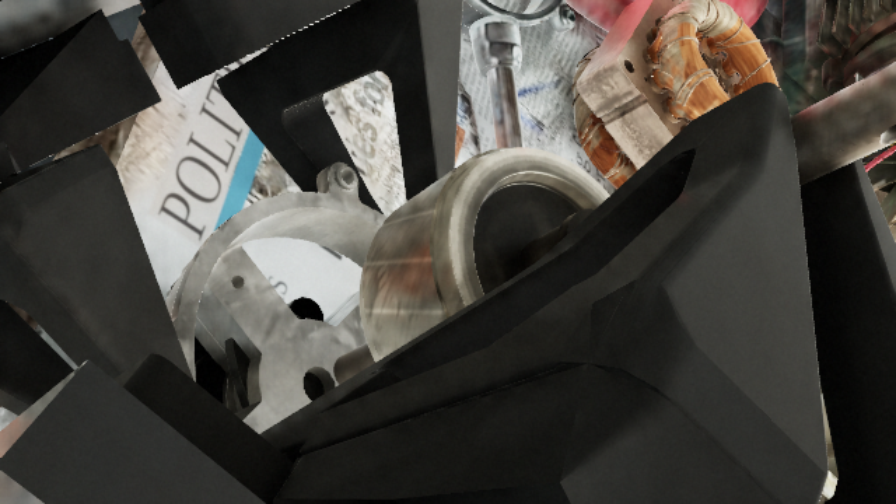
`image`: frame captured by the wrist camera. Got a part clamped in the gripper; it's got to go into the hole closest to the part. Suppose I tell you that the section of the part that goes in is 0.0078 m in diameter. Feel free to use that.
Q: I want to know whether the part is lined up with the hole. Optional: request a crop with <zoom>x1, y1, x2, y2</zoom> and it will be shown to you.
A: <zoom>290, 290, 440, 440</zoom>
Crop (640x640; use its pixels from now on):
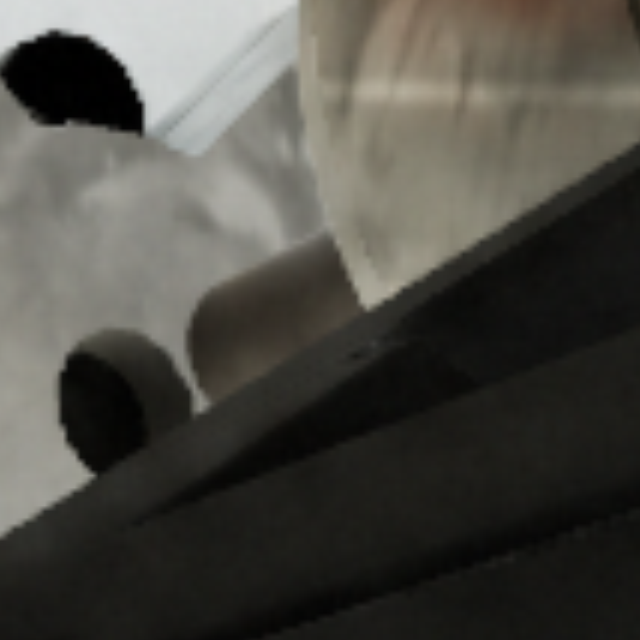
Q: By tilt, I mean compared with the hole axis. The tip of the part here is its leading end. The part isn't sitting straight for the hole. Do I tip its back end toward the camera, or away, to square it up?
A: Away
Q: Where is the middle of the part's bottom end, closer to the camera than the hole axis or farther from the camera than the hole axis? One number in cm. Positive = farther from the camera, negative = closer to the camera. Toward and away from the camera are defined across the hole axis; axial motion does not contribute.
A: 0.37
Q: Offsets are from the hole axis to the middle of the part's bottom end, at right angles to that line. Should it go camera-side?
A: Yes.
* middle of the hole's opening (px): [127, 409]
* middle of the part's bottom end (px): [255, 351]
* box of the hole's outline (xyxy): [59, 330, 193, 489]
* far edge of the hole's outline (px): [186, 383]
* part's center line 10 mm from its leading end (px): [359, 300]
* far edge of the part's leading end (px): [315, 325]
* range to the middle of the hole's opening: 21.9 cm
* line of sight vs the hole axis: 38 degrees
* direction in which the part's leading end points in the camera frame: [-0.57, 0.34, 0.75]
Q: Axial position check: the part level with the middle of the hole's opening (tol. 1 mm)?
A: no
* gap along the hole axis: 0.65 cm
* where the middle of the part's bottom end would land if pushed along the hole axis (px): [180, 384]
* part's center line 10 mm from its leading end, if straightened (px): [379, 297]
